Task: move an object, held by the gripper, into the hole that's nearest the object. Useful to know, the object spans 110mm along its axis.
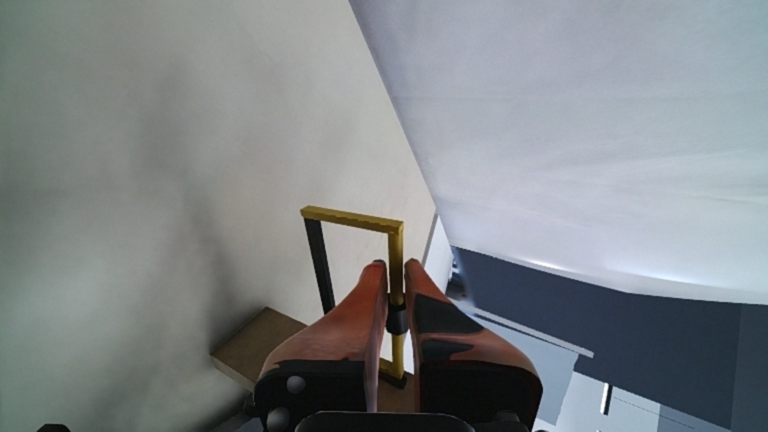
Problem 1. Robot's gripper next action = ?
Tilt the object's tail end 5° to the right, pivoting on its leading end. Shift the object 1.0 mm to the right and 2.3 mm nearer to the camera. Then slide it straight in.

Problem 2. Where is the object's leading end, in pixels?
(364, 359)

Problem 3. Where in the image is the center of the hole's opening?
(366, 364)

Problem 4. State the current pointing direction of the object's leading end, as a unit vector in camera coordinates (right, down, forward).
[0.04, 0.89, 0.45]

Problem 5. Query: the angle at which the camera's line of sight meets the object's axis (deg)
33

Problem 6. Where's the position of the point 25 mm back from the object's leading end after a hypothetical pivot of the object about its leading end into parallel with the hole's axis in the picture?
(364, 333)

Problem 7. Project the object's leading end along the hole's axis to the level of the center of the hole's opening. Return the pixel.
(364, 361)
